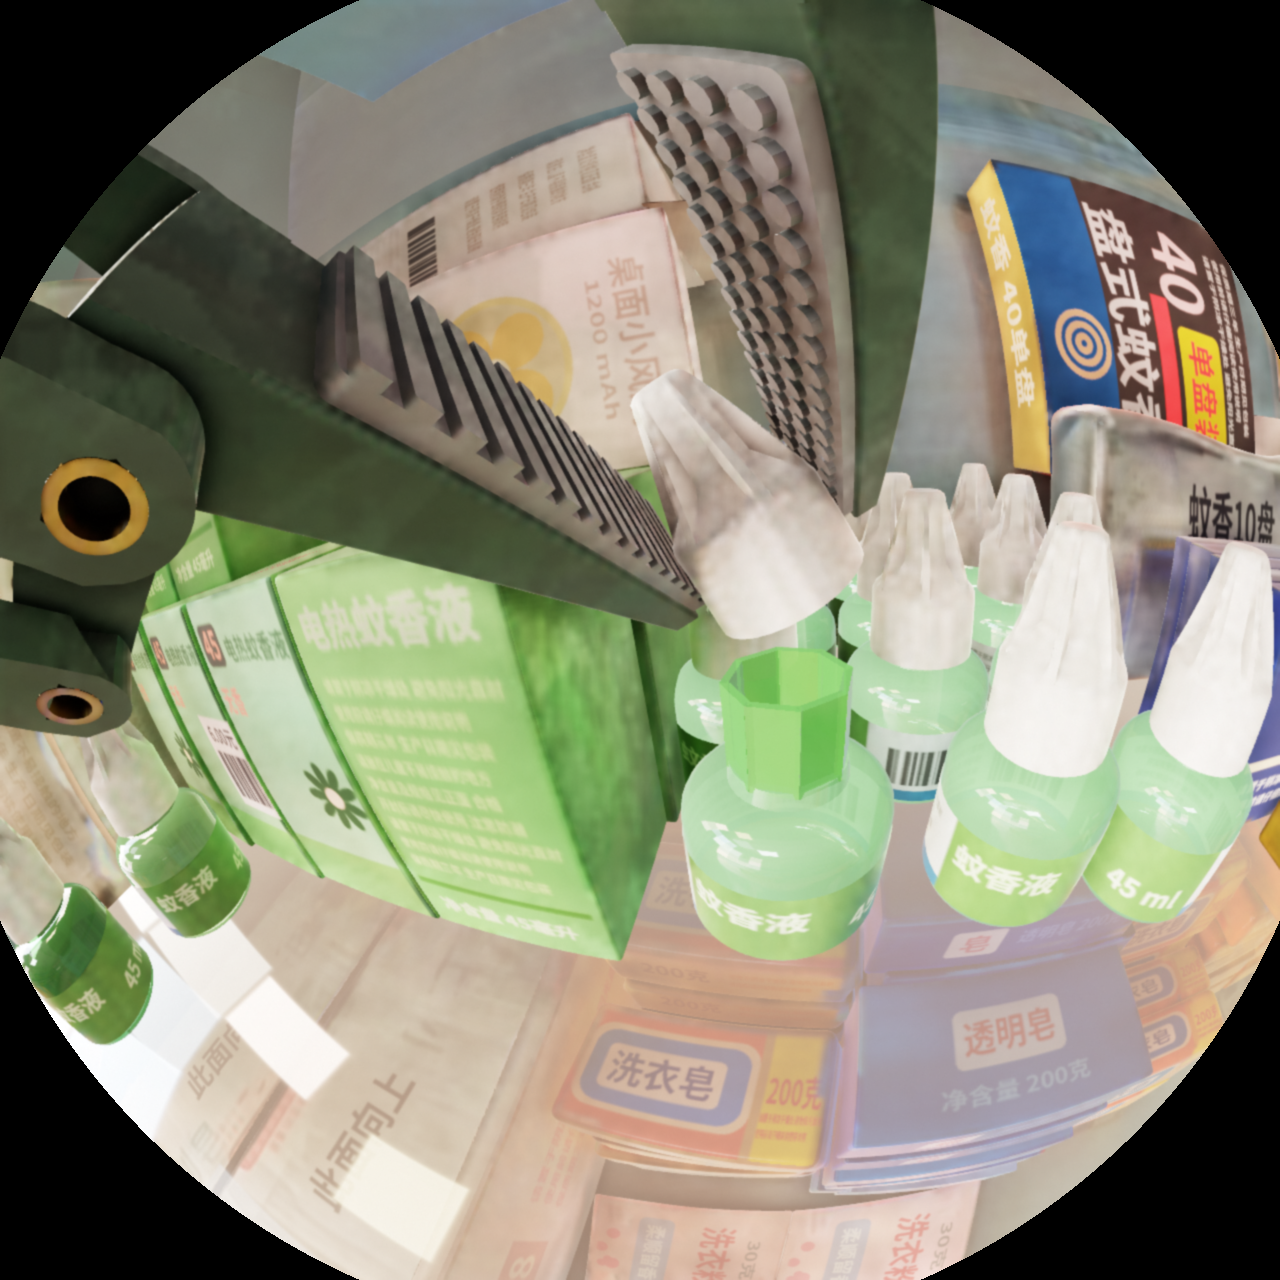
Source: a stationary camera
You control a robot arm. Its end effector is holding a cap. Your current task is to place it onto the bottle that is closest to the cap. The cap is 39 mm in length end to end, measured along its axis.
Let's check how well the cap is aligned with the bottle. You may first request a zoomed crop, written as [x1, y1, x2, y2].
[510, 280, 1020, 790]
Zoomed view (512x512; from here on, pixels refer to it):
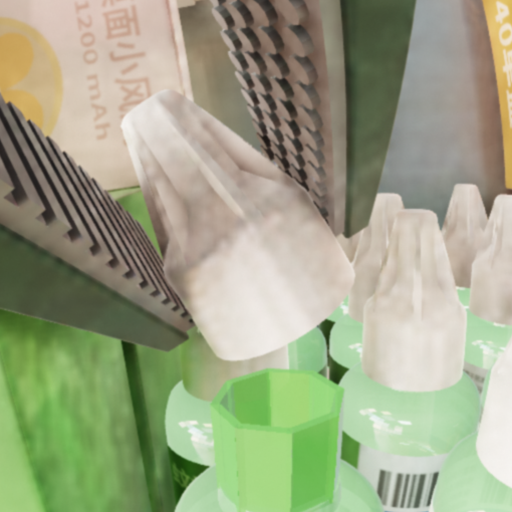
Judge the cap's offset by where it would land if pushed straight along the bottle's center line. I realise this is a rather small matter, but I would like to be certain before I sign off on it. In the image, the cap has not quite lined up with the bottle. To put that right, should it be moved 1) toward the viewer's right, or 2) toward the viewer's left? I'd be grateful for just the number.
2
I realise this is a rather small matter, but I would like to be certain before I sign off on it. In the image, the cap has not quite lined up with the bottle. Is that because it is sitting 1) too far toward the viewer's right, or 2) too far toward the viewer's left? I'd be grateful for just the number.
1
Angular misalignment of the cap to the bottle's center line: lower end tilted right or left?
right
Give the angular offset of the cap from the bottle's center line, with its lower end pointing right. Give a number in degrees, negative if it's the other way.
+26
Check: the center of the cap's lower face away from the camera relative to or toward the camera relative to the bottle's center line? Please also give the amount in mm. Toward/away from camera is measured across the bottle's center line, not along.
9.6 mm away
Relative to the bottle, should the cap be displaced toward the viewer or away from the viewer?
Toward the viewer
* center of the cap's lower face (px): (282, 308)
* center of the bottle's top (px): (278, 396)
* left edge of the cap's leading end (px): (214, 344)
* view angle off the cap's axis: 69 deg
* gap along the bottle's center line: 11.1 mm
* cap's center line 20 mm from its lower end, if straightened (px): (272, 186)
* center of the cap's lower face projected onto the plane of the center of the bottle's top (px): (285, 370)
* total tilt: 27 deg
